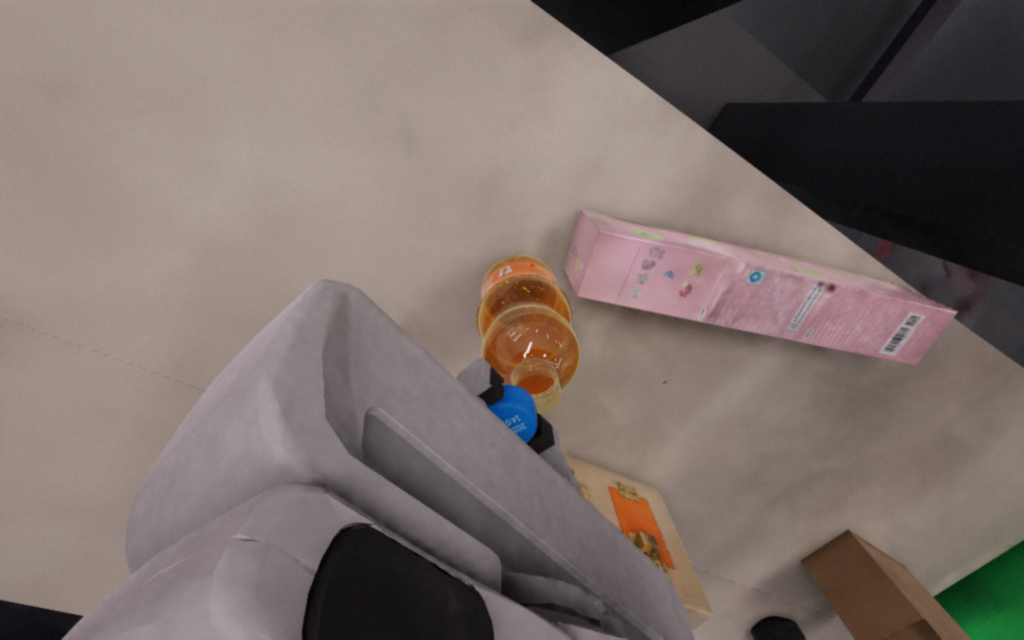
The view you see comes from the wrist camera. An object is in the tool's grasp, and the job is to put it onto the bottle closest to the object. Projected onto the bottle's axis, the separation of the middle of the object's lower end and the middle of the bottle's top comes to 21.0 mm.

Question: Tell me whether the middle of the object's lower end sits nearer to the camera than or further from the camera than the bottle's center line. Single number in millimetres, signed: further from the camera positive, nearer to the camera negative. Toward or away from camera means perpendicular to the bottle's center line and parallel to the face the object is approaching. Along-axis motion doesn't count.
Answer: -5.9
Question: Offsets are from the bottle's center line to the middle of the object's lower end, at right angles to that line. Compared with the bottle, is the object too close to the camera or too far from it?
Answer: Too close
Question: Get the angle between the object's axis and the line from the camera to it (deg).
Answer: 38°
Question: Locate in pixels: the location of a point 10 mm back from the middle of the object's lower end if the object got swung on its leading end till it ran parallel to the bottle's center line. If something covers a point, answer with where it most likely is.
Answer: (507, 422)
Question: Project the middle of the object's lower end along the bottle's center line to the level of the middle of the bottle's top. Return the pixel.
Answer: (505, 382)
